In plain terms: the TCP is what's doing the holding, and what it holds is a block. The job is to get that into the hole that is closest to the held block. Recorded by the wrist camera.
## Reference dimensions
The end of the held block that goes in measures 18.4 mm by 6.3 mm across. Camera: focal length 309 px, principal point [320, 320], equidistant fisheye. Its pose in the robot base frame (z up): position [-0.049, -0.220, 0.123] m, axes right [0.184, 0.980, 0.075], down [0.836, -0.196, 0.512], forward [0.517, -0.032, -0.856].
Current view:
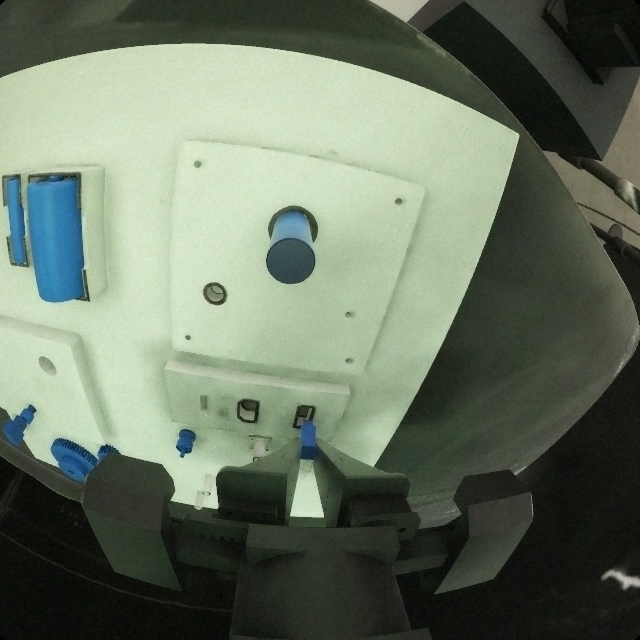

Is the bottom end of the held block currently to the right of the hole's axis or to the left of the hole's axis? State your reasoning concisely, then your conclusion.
Leading end at [306, 432], hole at [304, 417]
Gap along the axis ≈ 4.5 mm
Pushed straight in, it lands at [306, 426]
Its miss has a component of 1.7 px right
Scale that way ≈ 1.51 px/mm
Offset = 1.7 / 1.51 = 1.1 mm
So: right
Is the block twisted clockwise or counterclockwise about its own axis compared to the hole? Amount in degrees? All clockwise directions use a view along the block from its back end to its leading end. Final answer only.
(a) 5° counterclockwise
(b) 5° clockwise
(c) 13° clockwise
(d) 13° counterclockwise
a
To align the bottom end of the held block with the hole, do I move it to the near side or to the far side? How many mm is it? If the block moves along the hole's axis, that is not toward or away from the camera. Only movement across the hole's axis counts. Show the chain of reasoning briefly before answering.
Leading end at [306, 432], hole at [304, 417]
Gap along the axis ≈ 4.5 mm
Pushed straight in, it lands at [306, 426]
Its miss has a component of 9.4 px to the far side
Scale that way ≈ 0.95 px/mm
Offset = 9.4 / 0.95 = 9.9 mm
So: 9.9 mm to the near side
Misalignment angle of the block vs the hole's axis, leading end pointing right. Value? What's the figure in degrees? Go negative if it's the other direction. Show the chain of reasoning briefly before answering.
Leading end at [306, 432]
20 mm back along its center line: [307, 447]
If it were straight, that would be at [308, 456]
The difference has a component of 0.1 px left
At about 1.63 px/mm, that's 0.1 / 1.63 = 0.1 mm
Its back end leans asin(0.1 / 20) = 0° that way
So: 0
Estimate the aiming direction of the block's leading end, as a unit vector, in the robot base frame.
[0.39, -0.07, -0.92]
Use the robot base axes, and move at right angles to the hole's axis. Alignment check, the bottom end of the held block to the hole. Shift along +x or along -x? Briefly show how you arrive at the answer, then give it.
Move right ≈ -1.1 mm, along [0.18, 0.98, 0.00]
Move to the far side ≈ -9.8 mm, along [0.98, -0.18, 0.00]
x: -1.1 × 0.18 + -9.8 × 0.98 = -9.8 mm
So: -x
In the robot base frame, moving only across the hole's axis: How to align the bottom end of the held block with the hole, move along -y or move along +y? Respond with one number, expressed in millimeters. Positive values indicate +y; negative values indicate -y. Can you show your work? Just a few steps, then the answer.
Move right ≈ -1.1 mm, along [0.18, 0.98, 0.00]
Move to the far side ≈ -9.8 mm, along [0.98, -0.18, 0.00]
y: -1.1 × 0.98 + -9.8 × -0.18 = 0.7 mm
So: 0.7
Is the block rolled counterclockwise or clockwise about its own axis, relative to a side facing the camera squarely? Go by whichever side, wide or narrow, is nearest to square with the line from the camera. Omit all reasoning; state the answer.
clockwise
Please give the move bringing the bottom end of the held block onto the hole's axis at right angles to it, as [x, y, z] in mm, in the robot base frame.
[-9.9, 0.7, 0.0]
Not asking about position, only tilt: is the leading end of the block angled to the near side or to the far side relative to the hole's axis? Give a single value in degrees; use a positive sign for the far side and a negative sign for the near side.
23
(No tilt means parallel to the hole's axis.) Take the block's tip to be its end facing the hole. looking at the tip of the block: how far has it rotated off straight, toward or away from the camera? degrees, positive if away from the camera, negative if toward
+23°
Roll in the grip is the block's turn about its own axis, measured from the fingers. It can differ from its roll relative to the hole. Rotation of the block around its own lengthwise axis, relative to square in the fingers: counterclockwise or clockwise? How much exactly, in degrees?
0°
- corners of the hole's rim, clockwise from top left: [301, 407], [312, 408], [306, 427], [295, 426]
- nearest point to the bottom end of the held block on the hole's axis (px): [304, 422]
